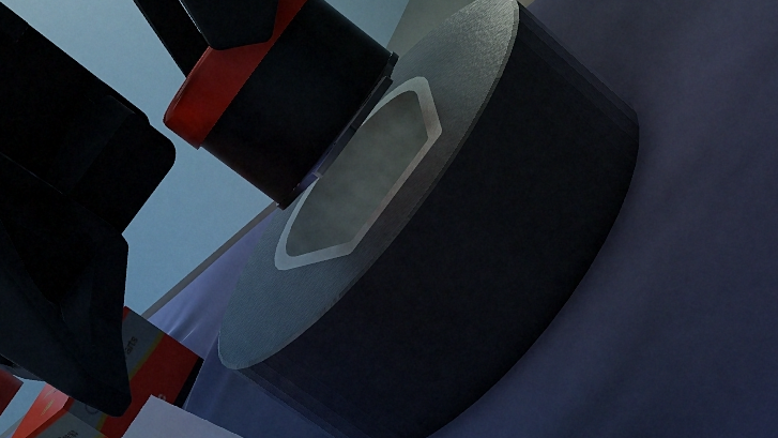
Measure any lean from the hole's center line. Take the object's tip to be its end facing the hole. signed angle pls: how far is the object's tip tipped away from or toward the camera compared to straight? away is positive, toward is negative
-8°
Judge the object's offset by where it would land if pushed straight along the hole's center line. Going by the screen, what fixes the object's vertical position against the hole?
Bring it lower
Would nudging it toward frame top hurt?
Yes
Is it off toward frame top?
Yes
